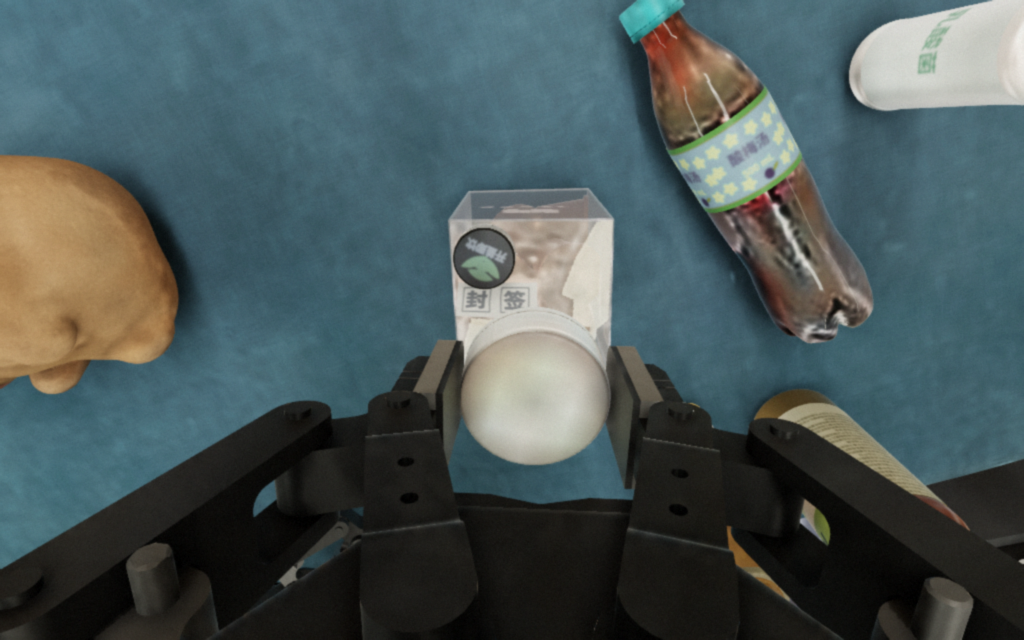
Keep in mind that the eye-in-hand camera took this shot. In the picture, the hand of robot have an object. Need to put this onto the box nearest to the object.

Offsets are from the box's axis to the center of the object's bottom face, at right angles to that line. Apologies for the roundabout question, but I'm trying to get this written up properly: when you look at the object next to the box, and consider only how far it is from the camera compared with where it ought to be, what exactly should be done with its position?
Move it farther from the camera
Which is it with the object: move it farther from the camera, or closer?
Move it farther from the camera, 17 mm.
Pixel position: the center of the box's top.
[532, 299]
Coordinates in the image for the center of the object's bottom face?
[533, 372]
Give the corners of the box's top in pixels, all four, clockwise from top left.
[447, 219], [615, 214], [610, 370], [458, 374]
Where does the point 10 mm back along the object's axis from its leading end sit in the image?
[534, 387]
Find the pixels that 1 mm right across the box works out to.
2.0
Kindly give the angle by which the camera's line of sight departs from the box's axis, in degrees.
18
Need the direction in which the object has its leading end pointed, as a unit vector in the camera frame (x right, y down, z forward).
[0.02, -0.33, 0.94]
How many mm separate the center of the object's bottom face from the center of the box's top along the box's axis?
120 mm
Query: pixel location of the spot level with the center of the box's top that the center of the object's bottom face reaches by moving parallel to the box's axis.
[527, 267]
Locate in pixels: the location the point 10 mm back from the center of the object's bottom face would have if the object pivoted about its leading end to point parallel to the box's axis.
[534, 387]
